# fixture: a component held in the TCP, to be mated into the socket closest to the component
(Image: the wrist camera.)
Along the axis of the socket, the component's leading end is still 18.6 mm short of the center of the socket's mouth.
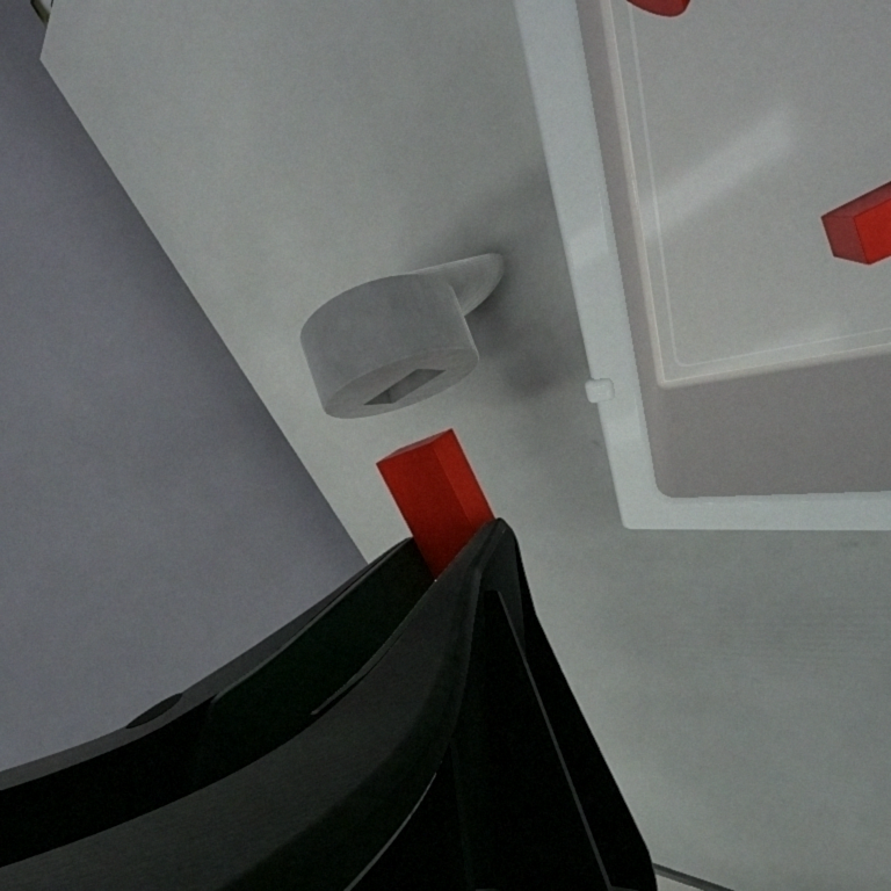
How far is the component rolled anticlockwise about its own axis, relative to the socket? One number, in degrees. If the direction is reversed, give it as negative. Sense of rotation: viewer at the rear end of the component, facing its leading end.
0.0
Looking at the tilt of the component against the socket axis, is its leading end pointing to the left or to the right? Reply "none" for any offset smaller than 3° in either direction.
Left
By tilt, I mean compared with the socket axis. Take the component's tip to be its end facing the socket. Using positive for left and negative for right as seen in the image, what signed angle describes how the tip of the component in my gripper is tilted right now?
6.2°
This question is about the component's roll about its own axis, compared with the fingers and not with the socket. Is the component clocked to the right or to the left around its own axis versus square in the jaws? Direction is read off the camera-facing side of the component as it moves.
Left
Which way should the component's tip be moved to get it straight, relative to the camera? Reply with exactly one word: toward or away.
away
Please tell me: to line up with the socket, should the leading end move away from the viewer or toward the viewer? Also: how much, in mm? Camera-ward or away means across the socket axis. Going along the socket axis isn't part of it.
0 mm
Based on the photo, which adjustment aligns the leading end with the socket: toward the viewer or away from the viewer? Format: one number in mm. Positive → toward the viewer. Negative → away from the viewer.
0
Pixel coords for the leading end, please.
(412, 445)
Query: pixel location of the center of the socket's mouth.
(404, 388)
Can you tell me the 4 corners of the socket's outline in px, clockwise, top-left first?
(362, 405), (417, 368), (447, 369), (393, 403)
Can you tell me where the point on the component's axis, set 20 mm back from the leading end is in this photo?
(440, 500)
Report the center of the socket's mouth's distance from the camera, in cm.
12.7 cm
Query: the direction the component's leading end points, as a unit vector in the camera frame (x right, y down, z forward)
[-0.43, -0.89, -0.14]
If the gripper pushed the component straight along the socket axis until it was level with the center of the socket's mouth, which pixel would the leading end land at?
(393, 392)
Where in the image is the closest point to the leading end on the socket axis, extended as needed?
(423, 441)
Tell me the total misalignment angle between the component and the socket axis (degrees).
15.2°
